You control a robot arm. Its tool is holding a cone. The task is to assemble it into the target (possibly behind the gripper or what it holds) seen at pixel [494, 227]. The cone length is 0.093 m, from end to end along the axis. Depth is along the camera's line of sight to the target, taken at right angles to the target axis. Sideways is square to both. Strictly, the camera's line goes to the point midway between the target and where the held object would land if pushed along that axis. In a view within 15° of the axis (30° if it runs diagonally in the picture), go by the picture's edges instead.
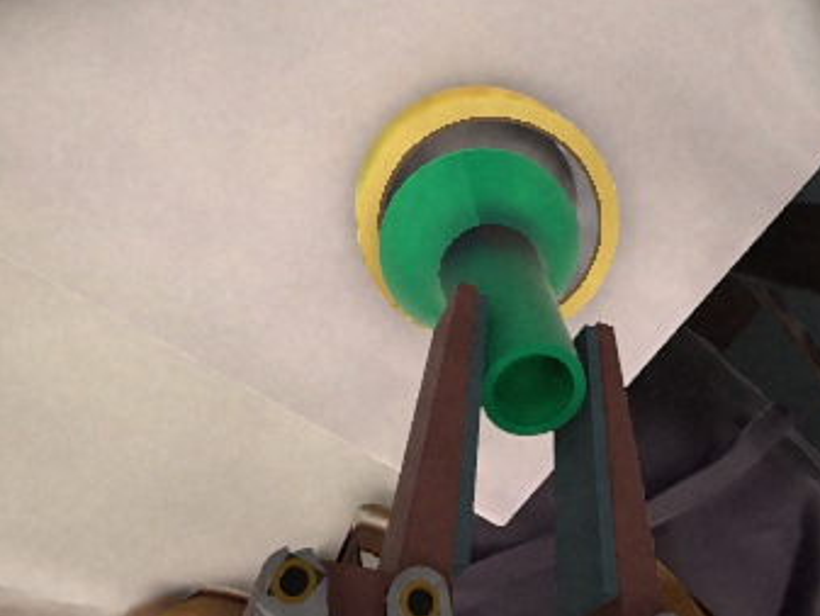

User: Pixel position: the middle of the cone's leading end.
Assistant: (480, 246)
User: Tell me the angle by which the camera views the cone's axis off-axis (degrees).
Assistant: 22
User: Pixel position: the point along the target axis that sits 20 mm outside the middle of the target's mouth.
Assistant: (503, 244)
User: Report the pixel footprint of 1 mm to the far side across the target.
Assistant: 2.6
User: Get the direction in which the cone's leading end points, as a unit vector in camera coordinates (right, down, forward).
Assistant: [-0.15, -0.34, 0.93]
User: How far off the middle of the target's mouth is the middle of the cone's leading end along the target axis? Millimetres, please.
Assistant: Hard to tell from this far: roughly 0 to 19 mm. A closer look would settle it.
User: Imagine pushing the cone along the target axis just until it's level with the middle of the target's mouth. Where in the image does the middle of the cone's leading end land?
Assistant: (476, 238)
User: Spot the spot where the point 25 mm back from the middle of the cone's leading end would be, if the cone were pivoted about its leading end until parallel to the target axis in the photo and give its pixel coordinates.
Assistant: (491, 271)
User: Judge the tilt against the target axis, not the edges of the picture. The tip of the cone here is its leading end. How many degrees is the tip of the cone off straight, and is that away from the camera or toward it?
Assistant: 2°, toward the camera
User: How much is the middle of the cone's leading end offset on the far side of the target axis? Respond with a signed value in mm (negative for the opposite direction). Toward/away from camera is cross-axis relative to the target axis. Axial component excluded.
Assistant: 0.7
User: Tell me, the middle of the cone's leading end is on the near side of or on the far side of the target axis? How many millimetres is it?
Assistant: 0.7 mm to the far side
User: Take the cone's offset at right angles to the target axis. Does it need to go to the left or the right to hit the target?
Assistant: right
